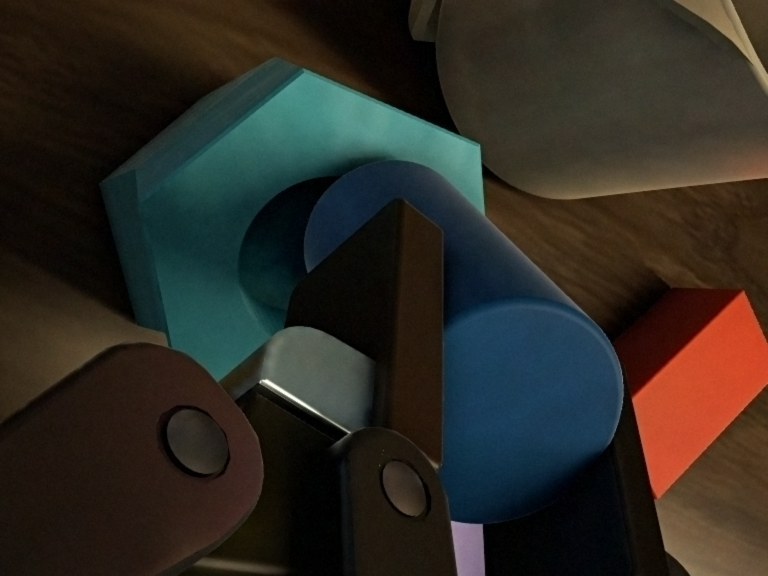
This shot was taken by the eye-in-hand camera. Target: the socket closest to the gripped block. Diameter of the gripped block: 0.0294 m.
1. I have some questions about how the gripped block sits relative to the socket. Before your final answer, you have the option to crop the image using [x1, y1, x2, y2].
[200, 0, 660, 460]
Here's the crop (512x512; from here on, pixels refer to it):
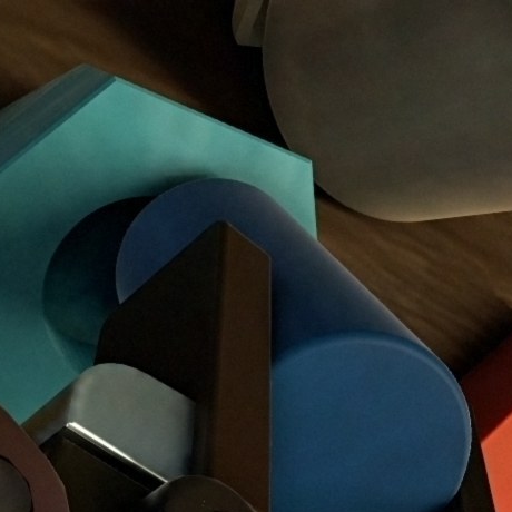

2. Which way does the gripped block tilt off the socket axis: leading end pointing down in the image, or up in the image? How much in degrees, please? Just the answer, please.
up, 4°

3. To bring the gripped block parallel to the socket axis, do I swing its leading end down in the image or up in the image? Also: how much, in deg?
down, 4°

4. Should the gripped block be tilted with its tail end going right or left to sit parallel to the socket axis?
right

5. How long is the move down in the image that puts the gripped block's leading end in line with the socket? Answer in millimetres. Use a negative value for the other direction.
+4.7

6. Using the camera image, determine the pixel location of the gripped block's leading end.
(209, 269)

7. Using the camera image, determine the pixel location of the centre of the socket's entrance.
(144, 297)

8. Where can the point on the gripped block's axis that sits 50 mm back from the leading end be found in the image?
(311, 423)

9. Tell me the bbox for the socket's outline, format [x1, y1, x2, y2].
[42, 197, 241, 392]

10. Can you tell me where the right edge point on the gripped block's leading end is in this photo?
(300, 264)

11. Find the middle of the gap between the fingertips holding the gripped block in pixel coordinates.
(289, 362)

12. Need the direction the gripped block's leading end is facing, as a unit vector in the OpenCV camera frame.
[-0.22, -0.38, 0.90]

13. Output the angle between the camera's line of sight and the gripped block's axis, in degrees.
24°

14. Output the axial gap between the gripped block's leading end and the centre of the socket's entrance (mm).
3.5 mm

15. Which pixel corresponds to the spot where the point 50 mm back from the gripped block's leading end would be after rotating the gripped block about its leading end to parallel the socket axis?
(335, 388)

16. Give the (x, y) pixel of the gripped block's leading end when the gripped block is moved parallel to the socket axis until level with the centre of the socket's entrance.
(203, 263)

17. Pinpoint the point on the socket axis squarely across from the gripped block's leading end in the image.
(149, 303)
